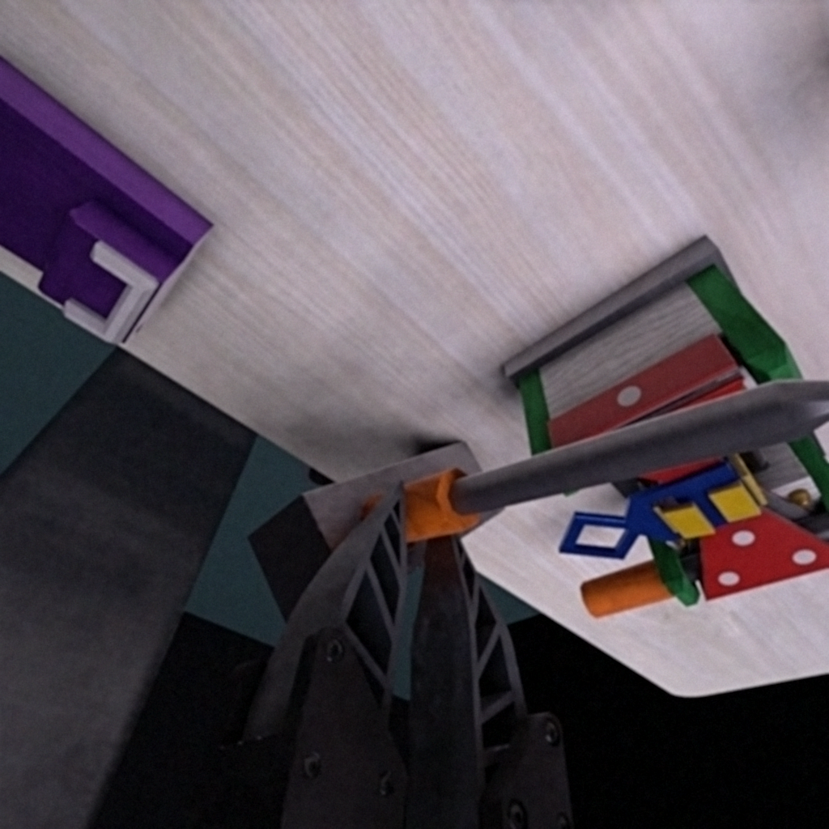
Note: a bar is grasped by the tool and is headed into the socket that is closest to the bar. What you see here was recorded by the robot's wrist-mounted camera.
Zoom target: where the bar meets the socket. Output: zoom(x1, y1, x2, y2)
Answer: zoom(260, 390, 530, 660)
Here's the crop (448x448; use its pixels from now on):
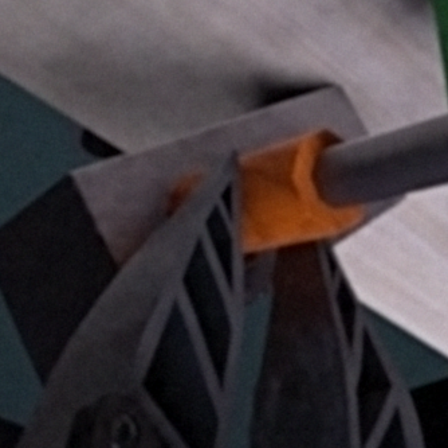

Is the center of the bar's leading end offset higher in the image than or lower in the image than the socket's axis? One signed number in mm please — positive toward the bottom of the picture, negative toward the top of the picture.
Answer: -5.1

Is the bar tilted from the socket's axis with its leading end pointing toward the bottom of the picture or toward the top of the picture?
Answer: up

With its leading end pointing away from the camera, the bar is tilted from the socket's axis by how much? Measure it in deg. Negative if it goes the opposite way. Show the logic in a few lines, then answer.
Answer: If it were straight, the bar would be seen about 48° from end-on
It's seen about 37° from end-on
Its tail end leans 48 - 37 = 11° nearer to the camera, so its leading end points further from the camera
Answer: 11

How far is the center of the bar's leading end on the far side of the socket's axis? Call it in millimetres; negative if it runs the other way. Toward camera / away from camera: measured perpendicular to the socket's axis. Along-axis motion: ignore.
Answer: -9.1

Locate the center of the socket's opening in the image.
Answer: (227,228)

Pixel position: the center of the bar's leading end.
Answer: (202,214)

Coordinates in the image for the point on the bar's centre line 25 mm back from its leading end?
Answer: (280,193)

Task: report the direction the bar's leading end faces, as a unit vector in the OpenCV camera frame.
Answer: [-0.63, 0.31, 0.71]

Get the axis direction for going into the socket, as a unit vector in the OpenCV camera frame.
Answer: [-0.67, 0.52, 0.53]

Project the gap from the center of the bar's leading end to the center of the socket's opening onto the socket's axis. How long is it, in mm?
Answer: 3.9 mm

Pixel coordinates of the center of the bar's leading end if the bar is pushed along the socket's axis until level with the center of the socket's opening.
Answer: (190,222)

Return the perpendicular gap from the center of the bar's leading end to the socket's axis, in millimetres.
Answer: 10.4
